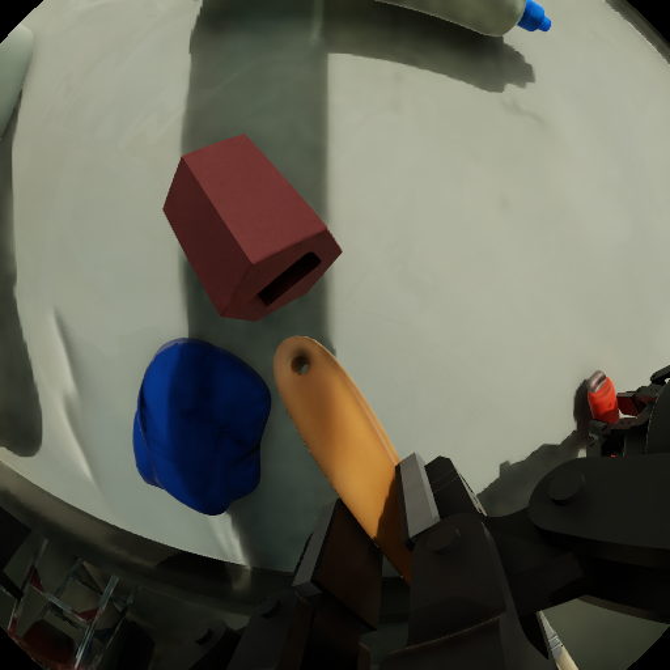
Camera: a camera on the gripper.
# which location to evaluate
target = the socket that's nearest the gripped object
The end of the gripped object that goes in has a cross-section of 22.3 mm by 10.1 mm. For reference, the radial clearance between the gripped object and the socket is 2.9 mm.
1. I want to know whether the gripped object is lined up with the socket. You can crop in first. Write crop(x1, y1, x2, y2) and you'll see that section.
crop(120, 180, 520, 580)
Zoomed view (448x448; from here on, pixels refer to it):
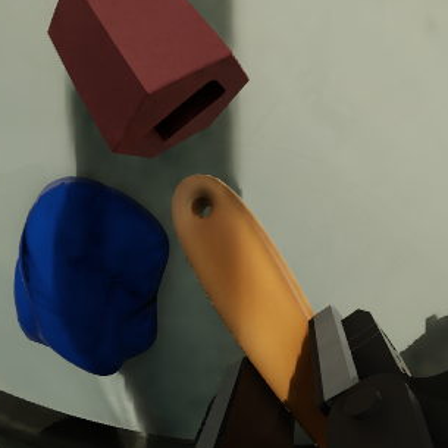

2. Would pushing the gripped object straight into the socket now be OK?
Not yet. Swing the gripped object's back end 3 degrees to the right and 18 degrees away from the viewer, pivoting on its leading end. Twist it 7 degrees anticlockwise, as seen from its back end. Shift the gripped object 11 mm to the right. Then guide it straight in.

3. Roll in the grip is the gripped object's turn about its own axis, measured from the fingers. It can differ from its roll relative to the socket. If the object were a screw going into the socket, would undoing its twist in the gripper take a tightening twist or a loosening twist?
It would take a loosening twist of 5 degrees.

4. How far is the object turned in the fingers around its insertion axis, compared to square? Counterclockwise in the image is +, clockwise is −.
-5°
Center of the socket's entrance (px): (186, 113)
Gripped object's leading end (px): (189, 181)
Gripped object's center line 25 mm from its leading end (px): (229, 250)
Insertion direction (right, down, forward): [-0.58, -0.80, 0.14]
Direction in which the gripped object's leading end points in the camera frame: [-0.50, -0.74, 0.44]

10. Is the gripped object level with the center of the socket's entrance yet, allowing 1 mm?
No
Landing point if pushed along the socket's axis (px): (157, 135)
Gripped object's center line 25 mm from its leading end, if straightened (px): (236, 250)
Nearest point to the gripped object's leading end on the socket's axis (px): (219, 159)
